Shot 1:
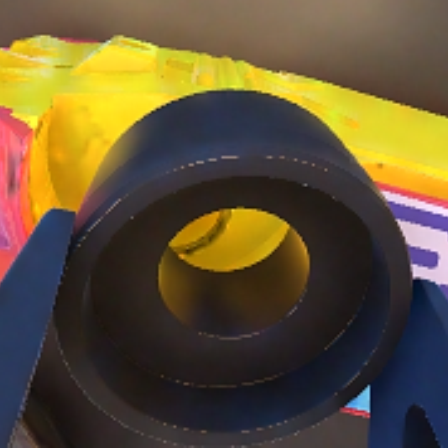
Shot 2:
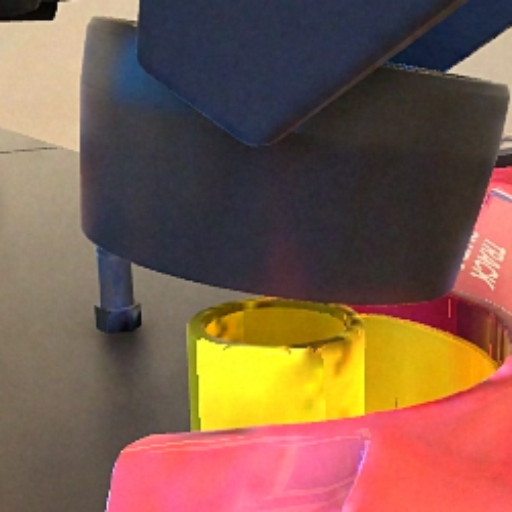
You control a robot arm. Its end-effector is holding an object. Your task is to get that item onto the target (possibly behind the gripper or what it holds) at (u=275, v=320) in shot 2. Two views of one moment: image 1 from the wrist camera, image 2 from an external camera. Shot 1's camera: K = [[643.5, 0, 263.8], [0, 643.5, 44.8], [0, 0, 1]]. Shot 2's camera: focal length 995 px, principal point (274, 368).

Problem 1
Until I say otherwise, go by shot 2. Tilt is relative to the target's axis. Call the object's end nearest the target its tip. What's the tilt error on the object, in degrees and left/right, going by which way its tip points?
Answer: 10.1° left

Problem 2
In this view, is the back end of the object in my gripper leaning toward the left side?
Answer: No

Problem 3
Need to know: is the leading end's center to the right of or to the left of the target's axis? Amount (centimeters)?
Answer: Left, 0.06 cm

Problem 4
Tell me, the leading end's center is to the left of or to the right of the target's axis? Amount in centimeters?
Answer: Left, 0.06 cm

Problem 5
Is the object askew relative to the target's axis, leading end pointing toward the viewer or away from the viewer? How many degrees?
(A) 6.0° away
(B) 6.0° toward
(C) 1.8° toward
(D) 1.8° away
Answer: C

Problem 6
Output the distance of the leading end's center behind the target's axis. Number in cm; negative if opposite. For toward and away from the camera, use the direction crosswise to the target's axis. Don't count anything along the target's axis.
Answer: +0.86
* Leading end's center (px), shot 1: (226, 213)
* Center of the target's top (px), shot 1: (174, 204)
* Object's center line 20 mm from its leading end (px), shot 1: (238, 298)
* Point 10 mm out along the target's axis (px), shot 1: (172, 230)
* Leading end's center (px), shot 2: (269, 251)
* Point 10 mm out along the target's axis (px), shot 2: (273, 232)
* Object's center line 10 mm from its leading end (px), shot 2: (282, 166)
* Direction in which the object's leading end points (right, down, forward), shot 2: [-0.16, 0.94, 0.32]
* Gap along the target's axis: 0.59 cm
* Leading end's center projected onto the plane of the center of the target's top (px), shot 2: (270, 298)
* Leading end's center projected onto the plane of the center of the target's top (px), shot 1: (225, 200)
